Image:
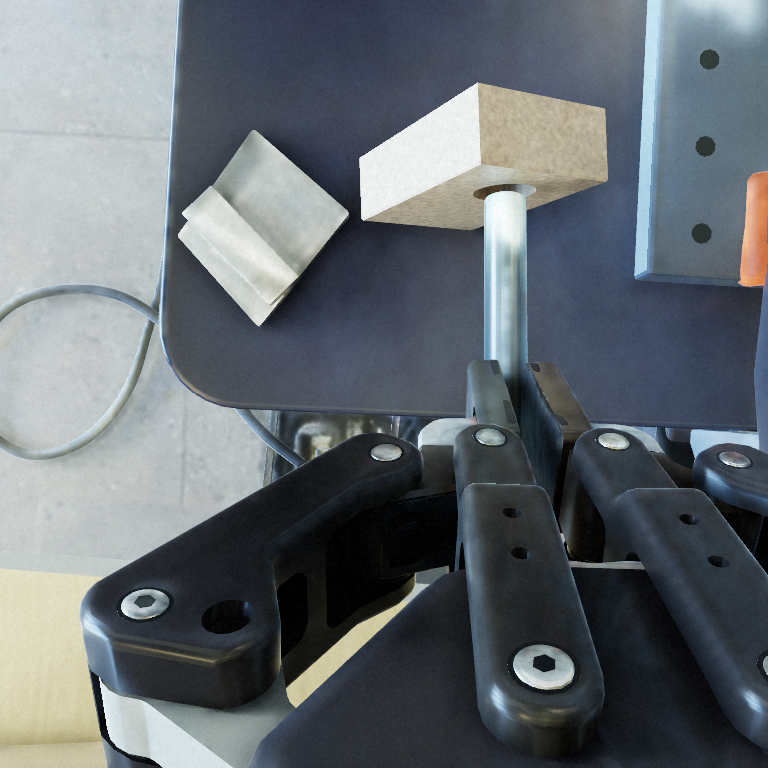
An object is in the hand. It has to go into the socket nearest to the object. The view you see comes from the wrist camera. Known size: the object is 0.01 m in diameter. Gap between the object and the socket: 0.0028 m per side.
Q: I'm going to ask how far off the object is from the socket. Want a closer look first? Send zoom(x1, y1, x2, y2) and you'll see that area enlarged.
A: zoom(410, 100, 630, 320)
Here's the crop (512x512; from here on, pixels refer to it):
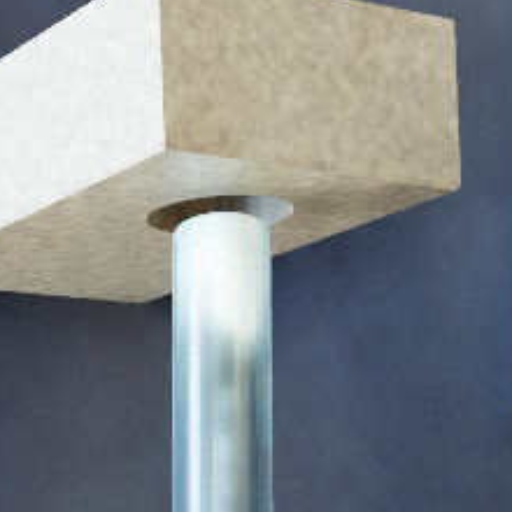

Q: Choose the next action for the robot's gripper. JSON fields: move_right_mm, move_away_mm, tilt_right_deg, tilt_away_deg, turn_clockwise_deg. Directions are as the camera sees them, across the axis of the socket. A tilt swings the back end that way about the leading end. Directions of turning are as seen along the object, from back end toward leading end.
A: {"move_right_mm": -0.1, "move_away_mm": 5.3, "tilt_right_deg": 2, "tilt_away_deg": 10, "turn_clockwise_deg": 0}
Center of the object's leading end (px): [221, 230]
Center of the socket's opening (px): [219, 215]
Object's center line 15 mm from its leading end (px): [221, 367]
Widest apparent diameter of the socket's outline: 147 px
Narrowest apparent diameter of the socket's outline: 37 px
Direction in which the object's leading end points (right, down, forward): [0.03, -0.98, 0.19]
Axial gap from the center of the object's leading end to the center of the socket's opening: 3.0 mm
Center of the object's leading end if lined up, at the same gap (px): [220, 242]
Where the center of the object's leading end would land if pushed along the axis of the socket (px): [220, 202]
